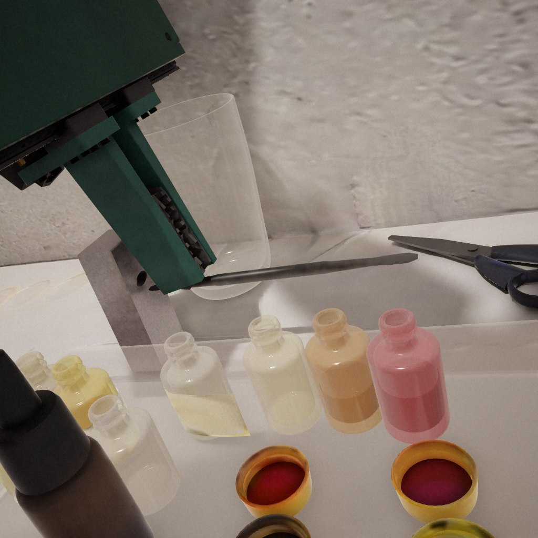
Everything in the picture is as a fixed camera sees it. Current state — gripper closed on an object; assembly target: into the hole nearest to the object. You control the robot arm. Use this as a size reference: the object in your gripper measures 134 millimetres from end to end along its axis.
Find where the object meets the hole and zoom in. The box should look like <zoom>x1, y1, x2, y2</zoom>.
<zoom>90, 230, 190, 330</zoom>
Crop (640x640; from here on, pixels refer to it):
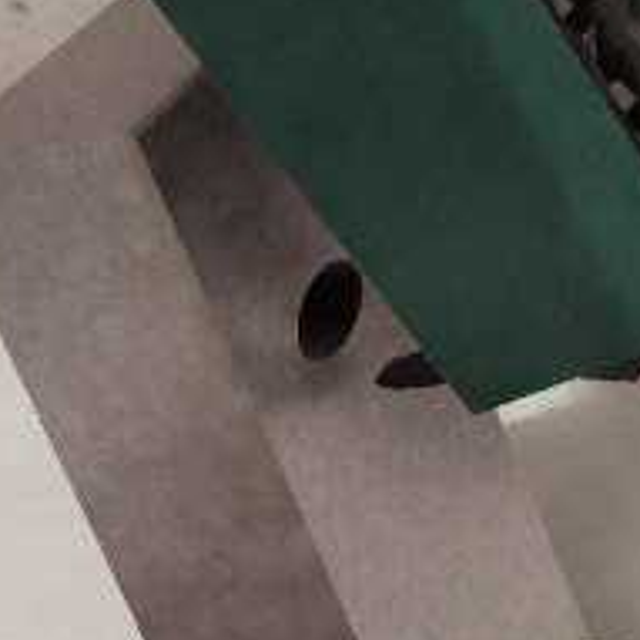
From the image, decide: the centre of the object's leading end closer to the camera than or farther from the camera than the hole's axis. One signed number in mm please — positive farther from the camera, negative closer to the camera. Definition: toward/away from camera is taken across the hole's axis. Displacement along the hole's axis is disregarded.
3
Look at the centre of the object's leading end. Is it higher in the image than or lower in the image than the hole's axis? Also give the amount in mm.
5 mm lower
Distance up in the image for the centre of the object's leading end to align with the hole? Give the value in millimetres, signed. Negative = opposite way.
5
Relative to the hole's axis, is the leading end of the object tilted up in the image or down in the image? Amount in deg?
1° down
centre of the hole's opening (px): x=329, y=309
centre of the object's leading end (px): x=385, y=371
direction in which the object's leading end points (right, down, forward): [-0.91, 0.11, 0.39]
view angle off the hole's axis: 54°
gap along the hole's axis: 2 mm
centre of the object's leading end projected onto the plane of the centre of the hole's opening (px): x=361, y=374
